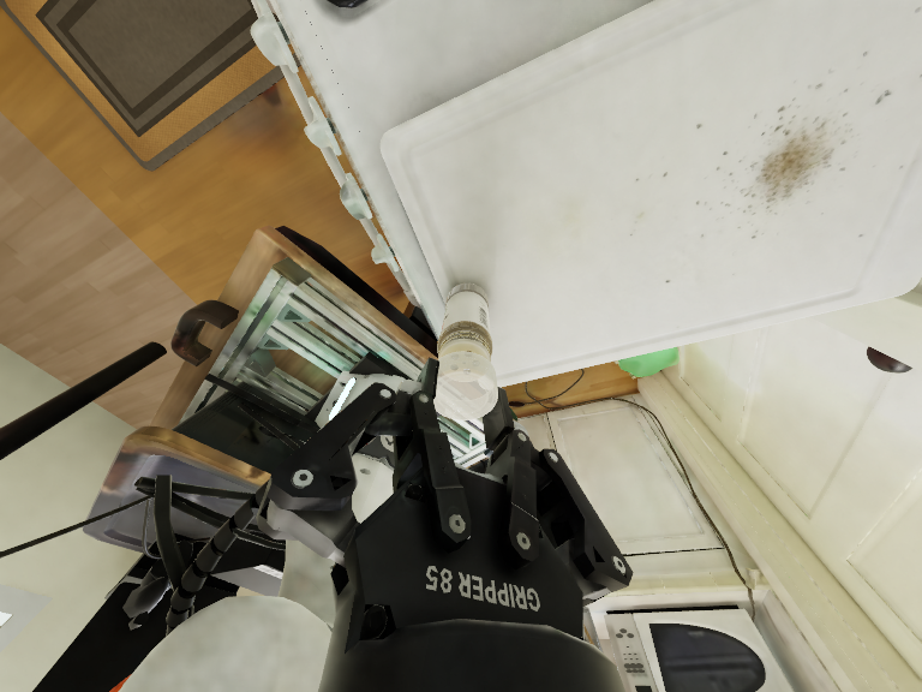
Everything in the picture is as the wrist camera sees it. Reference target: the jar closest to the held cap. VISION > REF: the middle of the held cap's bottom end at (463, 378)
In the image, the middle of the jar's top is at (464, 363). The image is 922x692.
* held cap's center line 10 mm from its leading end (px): (463, 388)
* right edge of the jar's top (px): (490, 364)
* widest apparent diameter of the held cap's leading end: 65 px
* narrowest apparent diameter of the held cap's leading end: 50 px
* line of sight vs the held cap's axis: 41°
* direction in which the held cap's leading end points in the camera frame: [0.03, -0.56, 0.83]
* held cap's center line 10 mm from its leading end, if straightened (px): (462, 388)
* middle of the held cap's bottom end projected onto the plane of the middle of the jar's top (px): (464, 357)
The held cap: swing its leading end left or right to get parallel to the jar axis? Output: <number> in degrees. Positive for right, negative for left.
0
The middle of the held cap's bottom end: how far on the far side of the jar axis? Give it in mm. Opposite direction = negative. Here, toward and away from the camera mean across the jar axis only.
-5.1
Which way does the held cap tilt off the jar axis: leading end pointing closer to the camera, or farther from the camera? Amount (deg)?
1° farther
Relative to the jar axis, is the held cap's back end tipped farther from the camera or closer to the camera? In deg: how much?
1° closer
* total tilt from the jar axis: 1°
